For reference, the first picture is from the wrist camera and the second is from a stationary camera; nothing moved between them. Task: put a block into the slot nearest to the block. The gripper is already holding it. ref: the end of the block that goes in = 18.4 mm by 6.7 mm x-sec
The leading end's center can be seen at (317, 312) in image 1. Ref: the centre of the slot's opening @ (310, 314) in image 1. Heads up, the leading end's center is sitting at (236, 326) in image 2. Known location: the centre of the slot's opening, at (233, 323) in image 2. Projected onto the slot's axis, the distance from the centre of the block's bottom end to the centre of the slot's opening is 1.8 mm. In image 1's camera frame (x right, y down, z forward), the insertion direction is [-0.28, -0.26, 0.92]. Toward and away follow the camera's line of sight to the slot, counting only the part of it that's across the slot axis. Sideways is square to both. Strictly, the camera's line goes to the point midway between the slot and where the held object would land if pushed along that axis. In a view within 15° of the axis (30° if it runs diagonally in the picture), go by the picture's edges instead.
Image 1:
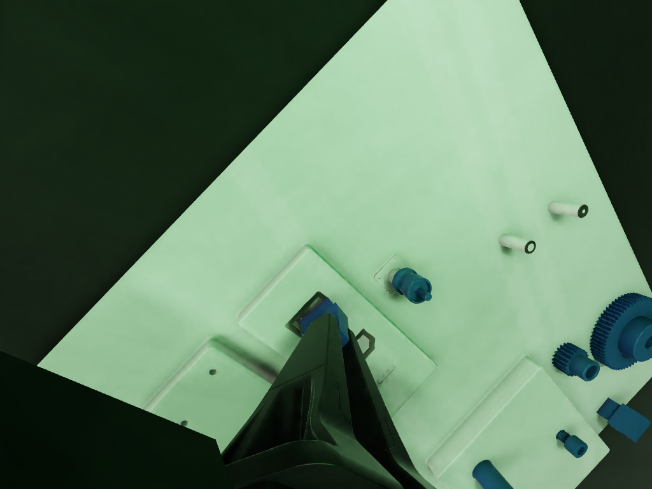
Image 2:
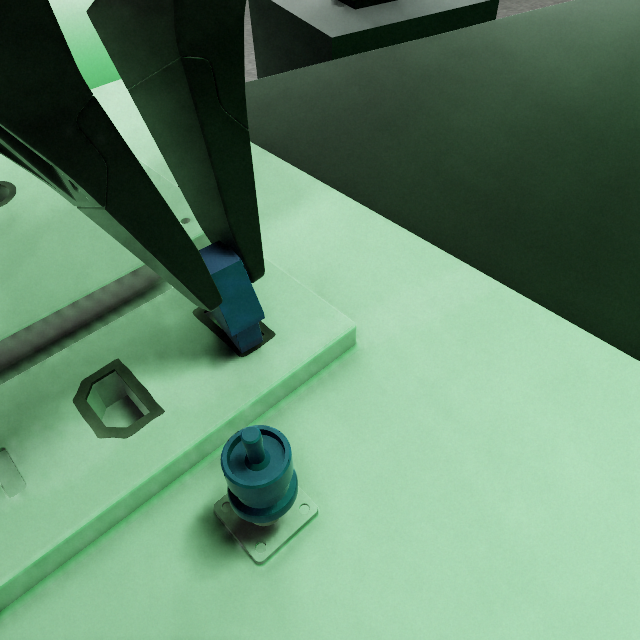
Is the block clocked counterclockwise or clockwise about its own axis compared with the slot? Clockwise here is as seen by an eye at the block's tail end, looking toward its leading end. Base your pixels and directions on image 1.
Clockwise
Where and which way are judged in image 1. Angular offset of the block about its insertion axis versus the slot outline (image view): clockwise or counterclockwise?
clockwise
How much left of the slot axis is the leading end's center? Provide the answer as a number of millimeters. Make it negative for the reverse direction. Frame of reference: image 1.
-3.5
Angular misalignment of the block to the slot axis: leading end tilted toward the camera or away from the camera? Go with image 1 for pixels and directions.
Toward
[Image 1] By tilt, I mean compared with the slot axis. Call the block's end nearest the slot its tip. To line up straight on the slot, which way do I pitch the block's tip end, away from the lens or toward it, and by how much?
Away from the lens, 4°
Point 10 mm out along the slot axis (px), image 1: (315, 324)
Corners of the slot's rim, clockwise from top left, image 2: (202, 312), (223, 299), (265, 334), (243, 349)
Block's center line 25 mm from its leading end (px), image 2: (215, 259)
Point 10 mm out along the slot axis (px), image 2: (227, 297)
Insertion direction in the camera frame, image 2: [0.03, 0.69, 0.73]
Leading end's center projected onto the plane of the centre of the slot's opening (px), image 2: (237, 331)
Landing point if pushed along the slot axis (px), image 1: (316, 311)
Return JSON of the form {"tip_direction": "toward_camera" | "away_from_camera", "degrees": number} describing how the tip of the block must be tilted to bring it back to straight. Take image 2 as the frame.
{"tip_direction": "toward_camera", "degrees": 2}
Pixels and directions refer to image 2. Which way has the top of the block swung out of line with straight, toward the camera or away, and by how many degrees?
Toward the camera, 2°
